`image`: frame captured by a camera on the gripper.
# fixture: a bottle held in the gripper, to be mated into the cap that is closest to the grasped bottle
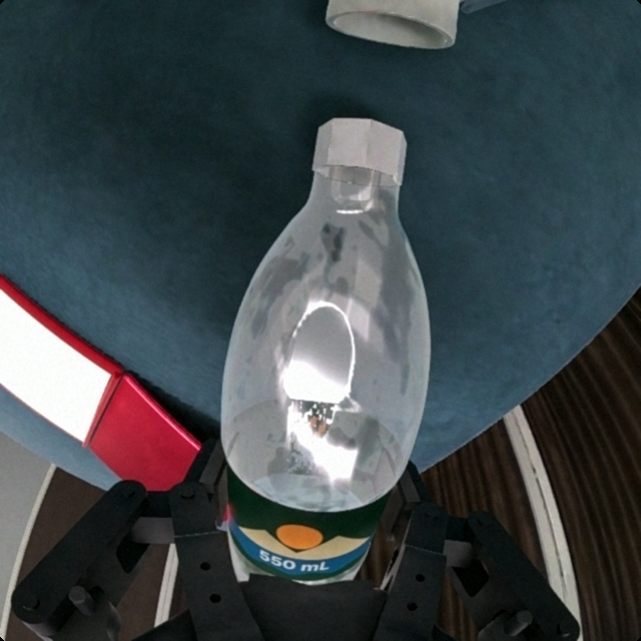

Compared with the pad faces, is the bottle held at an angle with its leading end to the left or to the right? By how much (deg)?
0 deg
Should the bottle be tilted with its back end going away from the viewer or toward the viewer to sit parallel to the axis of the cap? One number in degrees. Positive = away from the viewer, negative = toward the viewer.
23
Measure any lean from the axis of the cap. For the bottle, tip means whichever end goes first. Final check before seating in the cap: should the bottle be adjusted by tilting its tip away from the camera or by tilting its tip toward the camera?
It should be adjusted by tilting its tip 23° toward the camera.
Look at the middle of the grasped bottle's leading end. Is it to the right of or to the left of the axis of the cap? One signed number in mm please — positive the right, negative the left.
-2.9
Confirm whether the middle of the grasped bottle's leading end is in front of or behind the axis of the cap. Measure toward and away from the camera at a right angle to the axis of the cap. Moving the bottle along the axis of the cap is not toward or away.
Behind
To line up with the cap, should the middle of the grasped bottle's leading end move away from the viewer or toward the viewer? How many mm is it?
Toward, 11.8 mm
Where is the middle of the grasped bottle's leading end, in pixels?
(363, 134)
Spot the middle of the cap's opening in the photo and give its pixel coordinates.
(390, 31)
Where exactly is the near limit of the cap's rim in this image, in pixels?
(393, 15)
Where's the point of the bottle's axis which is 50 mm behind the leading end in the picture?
(339, 295)
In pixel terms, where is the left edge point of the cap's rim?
(333, 23)
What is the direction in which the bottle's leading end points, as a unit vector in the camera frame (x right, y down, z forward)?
[0.14, -0.95, -0.27]
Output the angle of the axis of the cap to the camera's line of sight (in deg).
74 deg
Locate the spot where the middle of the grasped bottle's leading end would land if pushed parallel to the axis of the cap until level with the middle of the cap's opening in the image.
(378, 39)
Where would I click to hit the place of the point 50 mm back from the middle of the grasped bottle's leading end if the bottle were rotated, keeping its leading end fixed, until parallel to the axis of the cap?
(340, 274)
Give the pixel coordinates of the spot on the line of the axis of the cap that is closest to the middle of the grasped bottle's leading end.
(373, 138)
